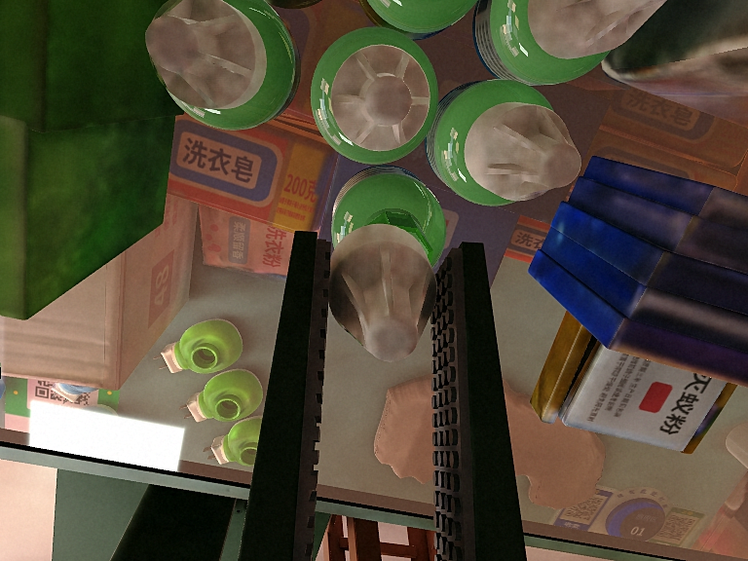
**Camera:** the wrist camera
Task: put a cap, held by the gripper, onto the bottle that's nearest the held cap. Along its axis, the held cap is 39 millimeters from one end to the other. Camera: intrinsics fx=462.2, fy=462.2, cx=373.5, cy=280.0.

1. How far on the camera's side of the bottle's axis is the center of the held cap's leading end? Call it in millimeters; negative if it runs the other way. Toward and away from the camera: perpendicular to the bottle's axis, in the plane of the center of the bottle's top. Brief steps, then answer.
Leading end at (378, 272), bottle at (397, 259)
Gap along the axis ≈ 12.8 mm
Pushed straight on, it lands at (375, 257)
Its miss has a component of 7.5 px nearer to the camera
Scale that way ≈ 3.19 px/mm
Offset = 7.5 / 3.19 = 2.4 mm
Answer: 2.4

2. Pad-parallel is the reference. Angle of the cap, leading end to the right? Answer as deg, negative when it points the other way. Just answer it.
0

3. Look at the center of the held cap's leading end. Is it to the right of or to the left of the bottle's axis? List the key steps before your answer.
Leading end at (378, 272), bottle at (397, 259)
Gap along the axis ≈ 12.8 mm
Pushed straight on, it lands at (375, 257)
Its miss has a component of 20.9 px to the left
Scale that way ≈ 3.39 px/mm
Offset = 20.9 / 3.39 = 6.2 mm
Answer: left

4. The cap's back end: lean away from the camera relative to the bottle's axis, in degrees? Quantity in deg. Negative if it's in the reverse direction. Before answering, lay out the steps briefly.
If it were straight, the cap would be seen about 21° from end-on
It's seen about 20° from end-on
Its back end leans 21 - 20 = 1° nearer to the camera, so its leading end points further from the camera
Answer: -1
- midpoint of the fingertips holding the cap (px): (384, 270)
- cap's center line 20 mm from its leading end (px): (384, 301)
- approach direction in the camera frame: [-0.06, -0.37, 0.93]
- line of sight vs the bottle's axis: 20°
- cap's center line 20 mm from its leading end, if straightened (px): (384, 304)
